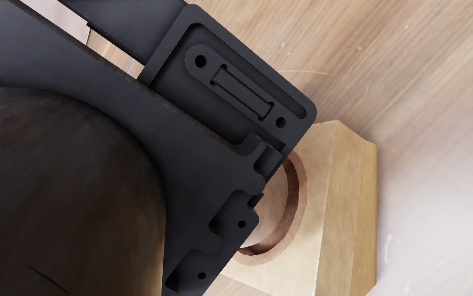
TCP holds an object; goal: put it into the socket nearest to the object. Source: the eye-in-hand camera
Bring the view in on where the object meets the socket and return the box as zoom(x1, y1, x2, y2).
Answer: zoom(160, 80, 350, 270)
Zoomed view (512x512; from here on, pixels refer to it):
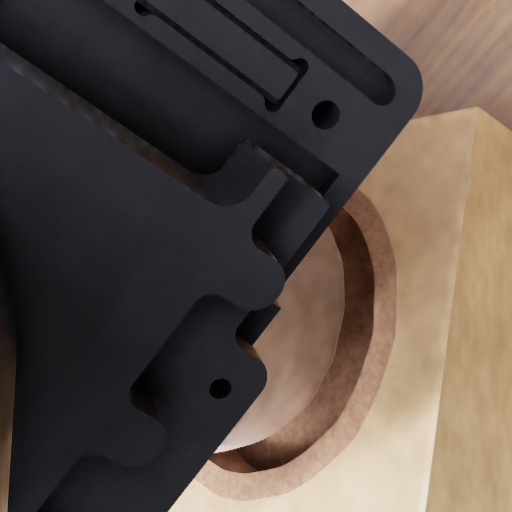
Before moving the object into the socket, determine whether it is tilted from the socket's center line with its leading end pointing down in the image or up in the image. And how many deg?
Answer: 1° up
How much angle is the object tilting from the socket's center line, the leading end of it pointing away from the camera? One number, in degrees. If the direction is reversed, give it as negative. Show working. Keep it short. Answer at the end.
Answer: If it were straight, the object would be seen about 52° from end-on
It's seen about 34° from end-on
Its rear end leans 52 - 34 = 18° closer to the camera, so its leading end points farther from the camera
=> 18
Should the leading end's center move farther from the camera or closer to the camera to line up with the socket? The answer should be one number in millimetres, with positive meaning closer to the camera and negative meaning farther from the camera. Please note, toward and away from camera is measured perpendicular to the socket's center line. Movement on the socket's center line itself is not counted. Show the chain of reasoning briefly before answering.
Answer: Leading end at (216,304), socket at (260,322)
Gap along the axis ≈ 12.2 mm
Pushed straight in, it lands at (251,316)
Its miss has a component of 10.0 px farther from the camera
Scale that way ≈ 2.54 px/mm
Offset = 10.0 / 2.54 = 3.9 mm
=> 3.9
